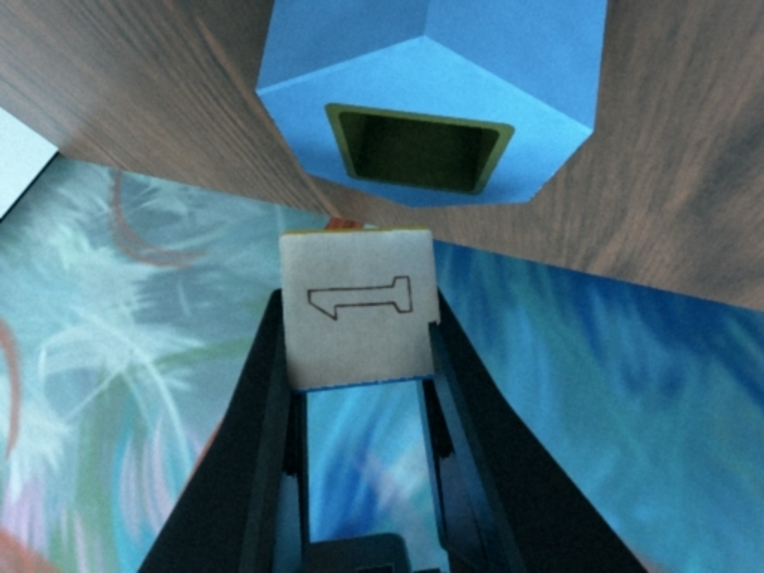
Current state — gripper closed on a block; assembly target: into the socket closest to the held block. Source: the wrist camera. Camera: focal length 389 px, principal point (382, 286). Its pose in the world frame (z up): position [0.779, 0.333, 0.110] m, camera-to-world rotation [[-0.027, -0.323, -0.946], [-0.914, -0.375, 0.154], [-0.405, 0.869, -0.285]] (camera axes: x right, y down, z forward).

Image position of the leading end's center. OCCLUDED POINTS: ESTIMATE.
(350, 243)
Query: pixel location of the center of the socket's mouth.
(415, 157)
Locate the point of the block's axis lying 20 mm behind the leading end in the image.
(356, 330)
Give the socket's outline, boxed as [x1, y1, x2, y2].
[336, 110, 502, 192]
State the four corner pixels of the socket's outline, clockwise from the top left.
(336, 110), (502, 130), (472, 192), (356, 176)
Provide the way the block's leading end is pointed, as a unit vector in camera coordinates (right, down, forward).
[-0.08, -0.99, 0.09]
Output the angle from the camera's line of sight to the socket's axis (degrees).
64.6 degrees
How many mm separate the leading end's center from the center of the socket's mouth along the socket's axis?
21.0 mm
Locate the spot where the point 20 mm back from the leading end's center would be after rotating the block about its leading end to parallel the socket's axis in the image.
(335, 329)
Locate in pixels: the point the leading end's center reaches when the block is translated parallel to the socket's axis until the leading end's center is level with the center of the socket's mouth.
(365, 158)
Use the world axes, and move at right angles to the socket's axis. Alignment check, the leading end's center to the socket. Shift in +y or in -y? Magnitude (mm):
-y, 11.9 mm
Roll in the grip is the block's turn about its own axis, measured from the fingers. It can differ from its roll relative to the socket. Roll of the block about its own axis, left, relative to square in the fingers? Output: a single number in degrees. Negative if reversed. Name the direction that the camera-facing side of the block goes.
-6.8
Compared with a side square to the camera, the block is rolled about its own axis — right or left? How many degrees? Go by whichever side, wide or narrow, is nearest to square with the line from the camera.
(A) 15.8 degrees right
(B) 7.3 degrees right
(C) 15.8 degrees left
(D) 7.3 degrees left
B
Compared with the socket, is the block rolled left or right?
Right
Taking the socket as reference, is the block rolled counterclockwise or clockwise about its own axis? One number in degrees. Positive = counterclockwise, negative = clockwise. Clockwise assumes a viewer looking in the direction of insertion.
-14.4
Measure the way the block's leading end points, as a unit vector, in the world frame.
[0.24, 0.46, -0.85]
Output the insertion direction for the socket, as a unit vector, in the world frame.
[0.20, 0.24, -0.95]
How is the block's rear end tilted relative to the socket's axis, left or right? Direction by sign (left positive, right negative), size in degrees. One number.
-14.0
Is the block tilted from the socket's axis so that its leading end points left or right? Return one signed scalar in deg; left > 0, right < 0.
+14.0
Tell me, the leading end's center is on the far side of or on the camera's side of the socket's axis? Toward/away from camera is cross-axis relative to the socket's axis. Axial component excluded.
Far side
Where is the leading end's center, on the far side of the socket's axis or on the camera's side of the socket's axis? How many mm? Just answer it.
Far side, 5.2 mm
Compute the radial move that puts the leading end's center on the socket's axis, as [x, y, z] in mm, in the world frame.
[3.7, -11.9, -2.2]
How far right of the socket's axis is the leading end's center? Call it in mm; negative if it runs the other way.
-11.5
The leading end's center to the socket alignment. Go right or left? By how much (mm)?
Right, 11.5 mm
